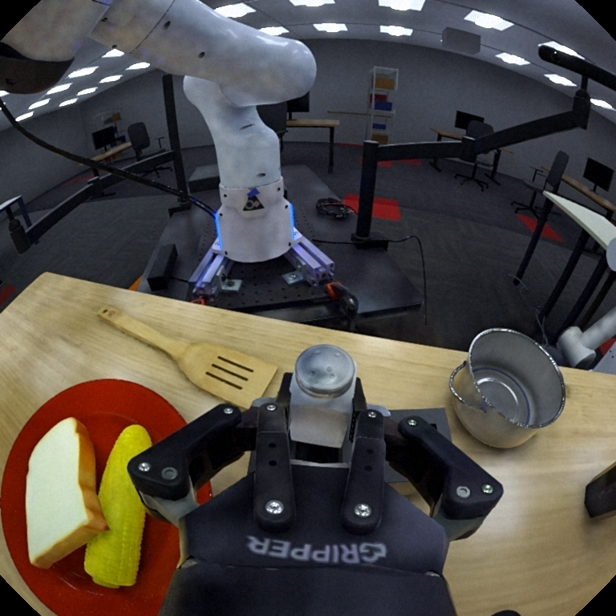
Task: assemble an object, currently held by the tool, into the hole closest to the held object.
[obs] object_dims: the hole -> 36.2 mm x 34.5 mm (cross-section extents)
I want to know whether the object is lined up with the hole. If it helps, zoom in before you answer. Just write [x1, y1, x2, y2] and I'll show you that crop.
[210, 330, 370, 490]
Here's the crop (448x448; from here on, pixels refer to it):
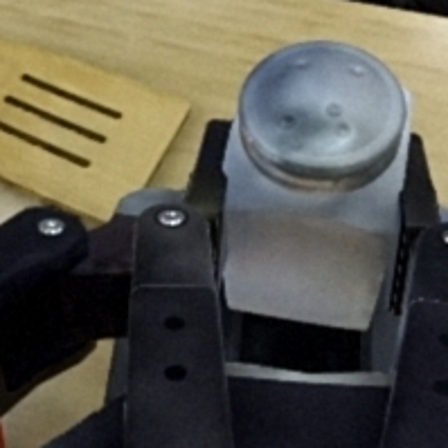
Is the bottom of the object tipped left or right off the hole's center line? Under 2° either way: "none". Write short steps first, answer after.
Bottom at x=309, y=257
50 mm back along its center line: x=318, y=150
If it were straight, that would be at x=317, y=149
The difference has a component of 1.0 px right
At about 5.09 px/mm, that's 1.0 / 5.09 = 0.2 mm
Its top leans asin(0.2 / 50) = 0° that way
Final answer: none
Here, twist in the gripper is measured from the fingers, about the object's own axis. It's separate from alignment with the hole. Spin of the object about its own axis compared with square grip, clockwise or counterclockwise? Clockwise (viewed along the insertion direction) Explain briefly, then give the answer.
Across its bottom, its midline runs from x=242, y=245 to x=376, y=267
Square in the fingers, that would run from x=241, y=252 to x=377, y=260
So it's rolled about 7° clockwise
Final answer: Clockwise
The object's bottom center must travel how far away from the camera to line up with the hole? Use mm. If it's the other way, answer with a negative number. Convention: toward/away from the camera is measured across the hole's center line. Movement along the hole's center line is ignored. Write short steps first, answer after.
Bottom at x=309, y=257, hole at x=302, y=329
Gap along the axis ≈ 8.2 mm
Pushed straight in, it lands at x=308, y=270
Its miss has a component of 58.7 px farther from the camera
Scale that way ≈ 3.55 px/mm
Offset = 58.7 / 3.55 = 16.5 mm
Final answer: -16.5
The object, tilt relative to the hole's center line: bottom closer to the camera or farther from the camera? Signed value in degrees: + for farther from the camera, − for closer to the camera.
0
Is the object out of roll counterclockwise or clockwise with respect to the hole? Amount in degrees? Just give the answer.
Clockwise, 7°
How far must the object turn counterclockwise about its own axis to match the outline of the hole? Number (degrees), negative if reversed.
+7
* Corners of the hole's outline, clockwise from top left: x=238, y=261, x=372, y=267, x=371, y=399, x=225, y=392
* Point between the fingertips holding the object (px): x=310, y=167
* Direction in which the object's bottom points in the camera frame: [0.00, 0.75, 0.66]
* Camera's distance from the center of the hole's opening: 20.1 cm
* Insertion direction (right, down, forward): [0.00, 0.75, 0.66]
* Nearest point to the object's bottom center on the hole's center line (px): x=303, y=317
